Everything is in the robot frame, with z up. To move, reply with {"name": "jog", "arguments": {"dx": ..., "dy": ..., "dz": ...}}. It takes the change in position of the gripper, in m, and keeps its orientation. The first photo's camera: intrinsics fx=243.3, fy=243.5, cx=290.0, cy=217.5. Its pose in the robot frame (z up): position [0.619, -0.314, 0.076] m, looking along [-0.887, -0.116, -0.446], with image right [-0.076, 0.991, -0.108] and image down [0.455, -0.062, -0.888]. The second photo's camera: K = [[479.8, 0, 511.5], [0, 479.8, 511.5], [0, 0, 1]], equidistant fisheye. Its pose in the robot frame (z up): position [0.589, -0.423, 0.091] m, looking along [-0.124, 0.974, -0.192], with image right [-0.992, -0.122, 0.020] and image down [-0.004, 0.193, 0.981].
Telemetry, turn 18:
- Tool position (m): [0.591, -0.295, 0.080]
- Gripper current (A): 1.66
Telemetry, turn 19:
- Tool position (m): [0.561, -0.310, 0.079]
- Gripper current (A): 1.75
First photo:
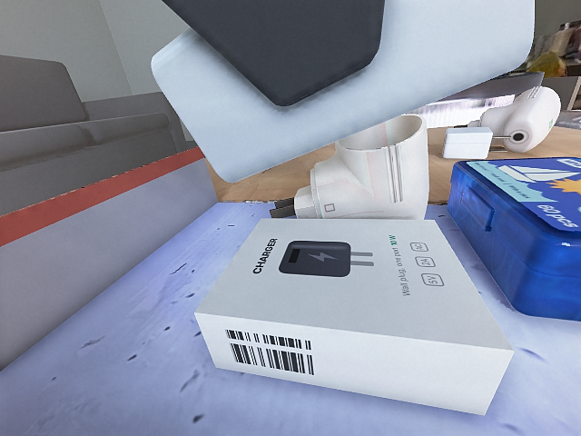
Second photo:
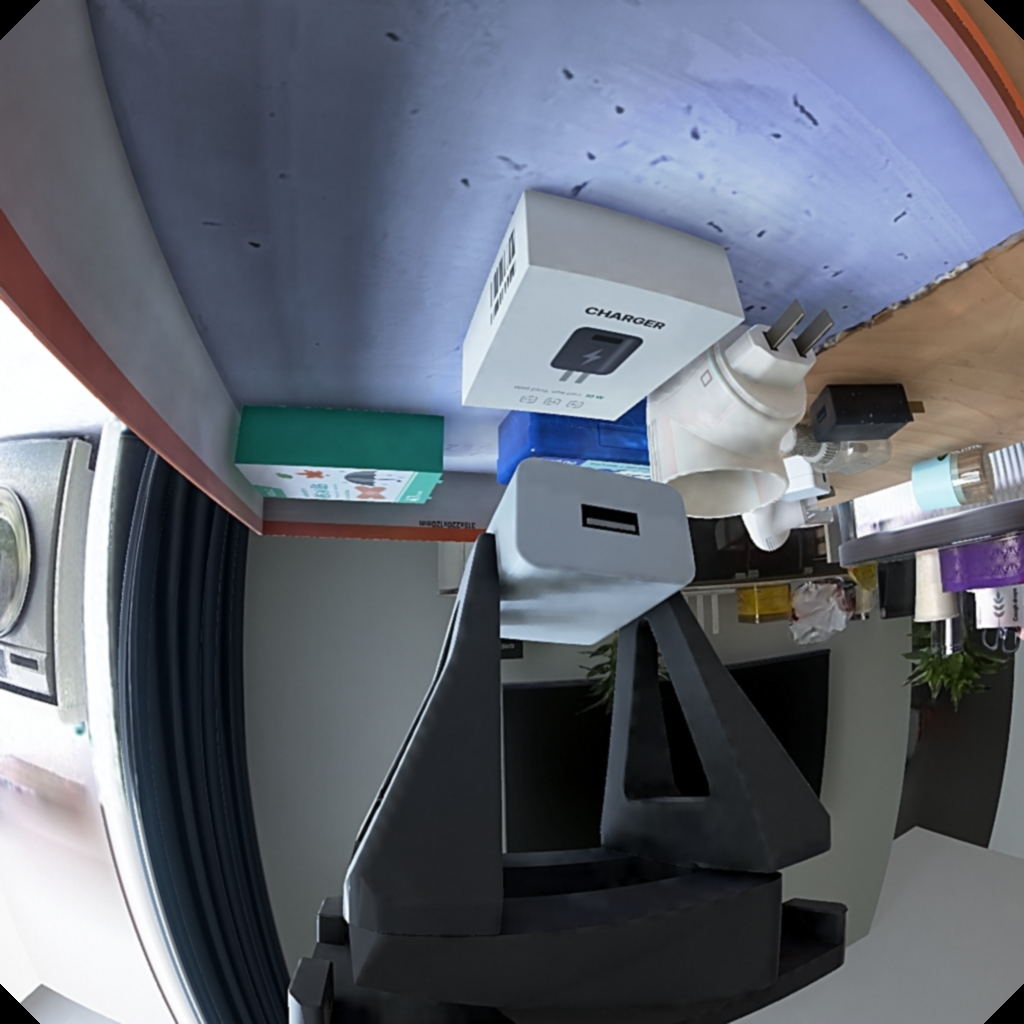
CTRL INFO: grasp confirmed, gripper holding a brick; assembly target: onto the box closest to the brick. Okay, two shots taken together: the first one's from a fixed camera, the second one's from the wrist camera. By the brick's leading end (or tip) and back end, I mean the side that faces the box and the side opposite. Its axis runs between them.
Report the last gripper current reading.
1.75 A
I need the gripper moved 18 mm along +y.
{"name": "jog", "arguments": {"dx": 0.000, "dy": 0.018, "dz": 0.000}}
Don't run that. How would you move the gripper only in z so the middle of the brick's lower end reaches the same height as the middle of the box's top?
{"name": "jog", "arguments": {"dx": 0.000, "dy": 0.000, "dz": -0.044}}
